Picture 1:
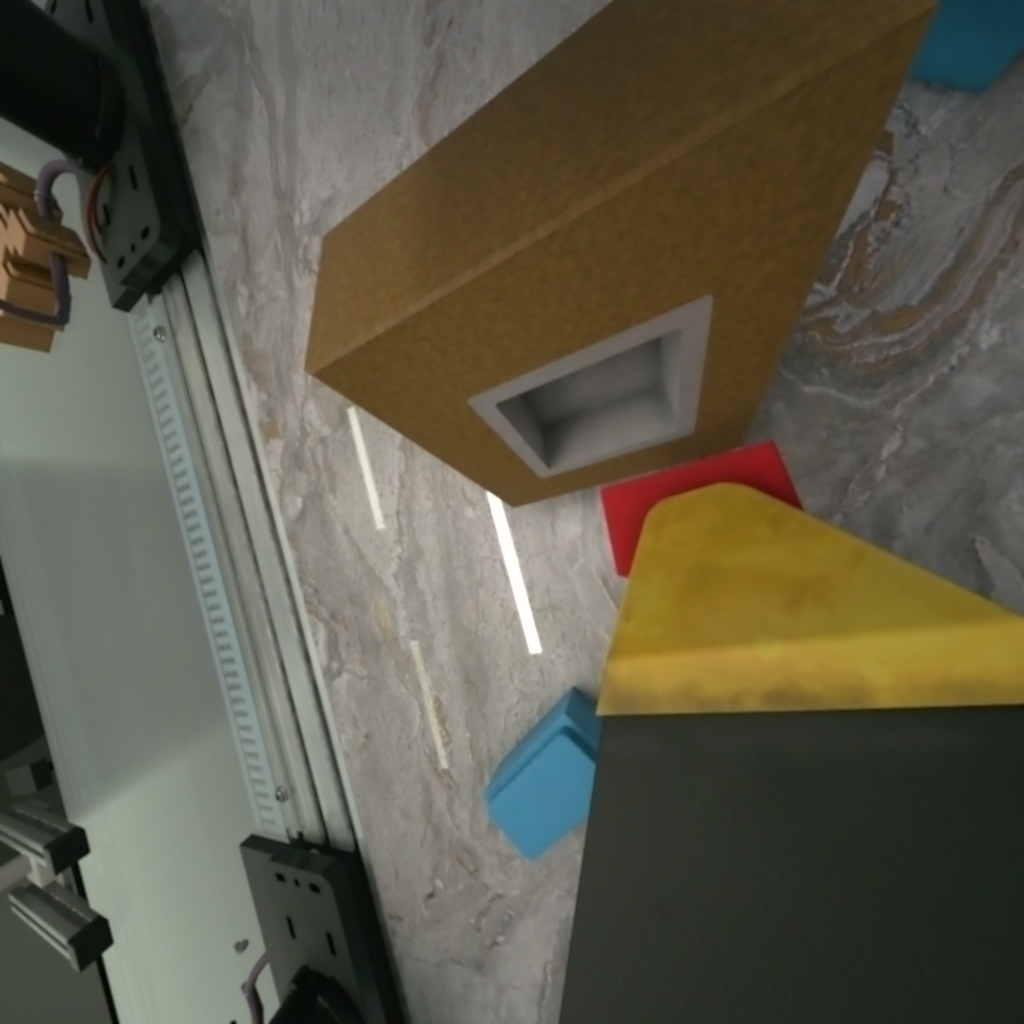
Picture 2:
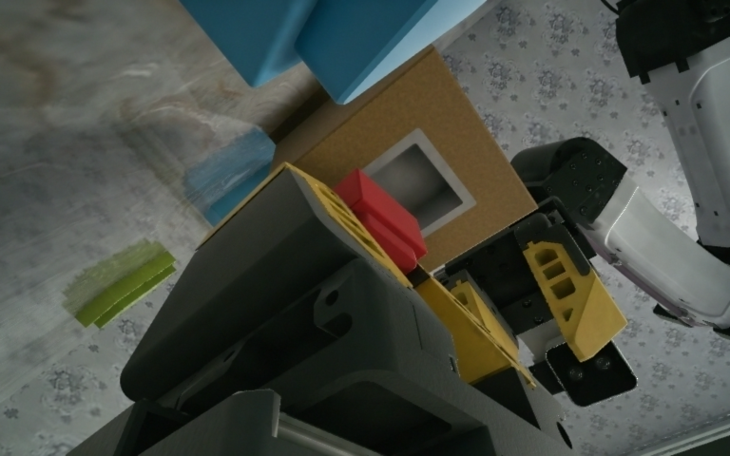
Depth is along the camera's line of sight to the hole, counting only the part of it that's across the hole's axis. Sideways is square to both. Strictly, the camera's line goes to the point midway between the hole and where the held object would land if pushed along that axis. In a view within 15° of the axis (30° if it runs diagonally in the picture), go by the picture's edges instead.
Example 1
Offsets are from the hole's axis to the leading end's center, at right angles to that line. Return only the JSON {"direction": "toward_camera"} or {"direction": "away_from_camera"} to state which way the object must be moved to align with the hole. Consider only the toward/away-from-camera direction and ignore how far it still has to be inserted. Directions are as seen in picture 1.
{"direction": "toward_camera"}
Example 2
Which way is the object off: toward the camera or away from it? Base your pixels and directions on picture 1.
Away from the camera, 15.1 mm.
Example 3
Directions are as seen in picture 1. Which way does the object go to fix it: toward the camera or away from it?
Toward the camera, 15.1 mm.
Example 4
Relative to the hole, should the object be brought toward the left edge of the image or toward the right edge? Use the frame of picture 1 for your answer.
It should be brought toward the left edge.
